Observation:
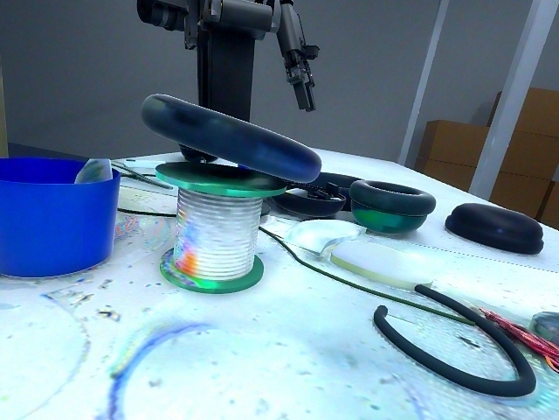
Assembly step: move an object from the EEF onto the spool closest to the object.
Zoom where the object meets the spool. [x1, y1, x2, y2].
[40, 40, 330, 330]
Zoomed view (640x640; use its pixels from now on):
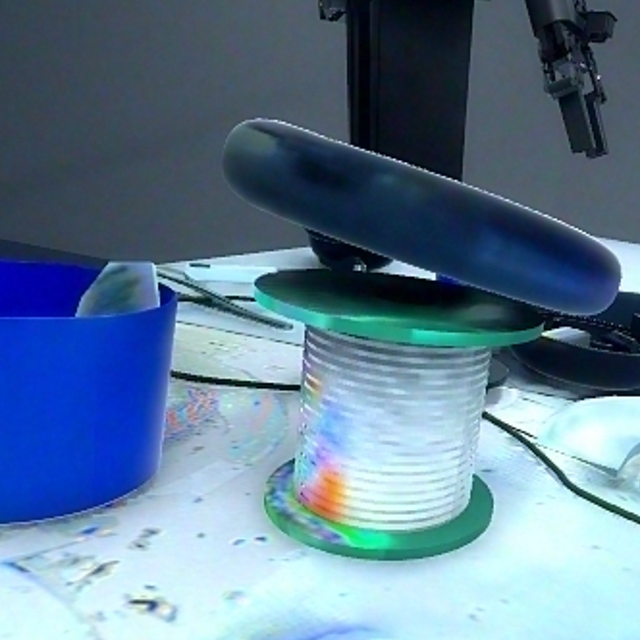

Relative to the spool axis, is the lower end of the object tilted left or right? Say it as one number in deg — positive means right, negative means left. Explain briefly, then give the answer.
Lower end at (421, 261)
20 mm back along its center line: (445, 186)
If it were straight, that would be at (431, 182)
The difference has a component of 14.9 px right
At about 4.02 px/mm, that's 14.9 / 4.02 = 3.7 mm
Its rear end leans asin(3.7 / 20) = 11° that way, so its lower end points left
Answer: -11

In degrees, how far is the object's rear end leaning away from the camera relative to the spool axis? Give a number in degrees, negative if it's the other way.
+4
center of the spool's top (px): (406, 296)
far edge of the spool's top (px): (409, 275)
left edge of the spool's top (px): (257, 276)
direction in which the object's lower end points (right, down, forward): [-0.33, 0.93, 0.16]
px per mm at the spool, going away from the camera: 0.7
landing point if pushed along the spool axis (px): (417, 298)
